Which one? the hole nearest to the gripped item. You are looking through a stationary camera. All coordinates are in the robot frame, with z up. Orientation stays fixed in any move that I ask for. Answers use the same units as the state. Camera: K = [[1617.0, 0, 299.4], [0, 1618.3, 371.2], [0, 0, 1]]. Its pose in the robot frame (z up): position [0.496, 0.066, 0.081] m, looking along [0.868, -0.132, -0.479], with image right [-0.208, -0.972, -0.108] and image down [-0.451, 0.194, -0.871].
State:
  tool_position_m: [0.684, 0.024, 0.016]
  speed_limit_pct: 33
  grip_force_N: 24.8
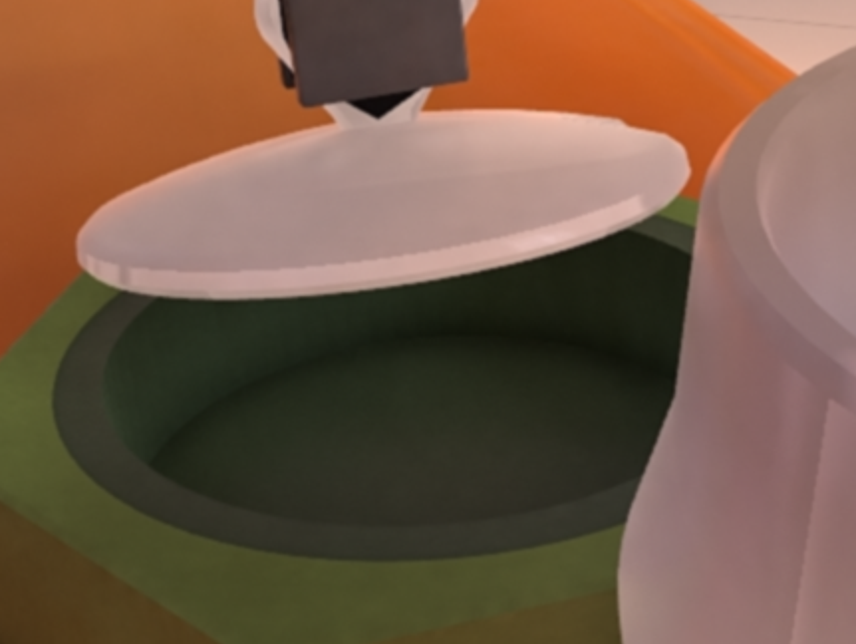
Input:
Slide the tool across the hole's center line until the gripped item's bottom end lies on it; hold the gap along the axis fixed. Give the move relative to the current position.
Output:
[-0.018, 0.000, 0.000]
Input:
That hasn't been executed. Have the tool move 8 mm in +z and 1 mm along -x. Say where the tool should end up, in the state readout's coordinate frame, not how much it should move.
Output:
[0.683, 0.024, 0.024]
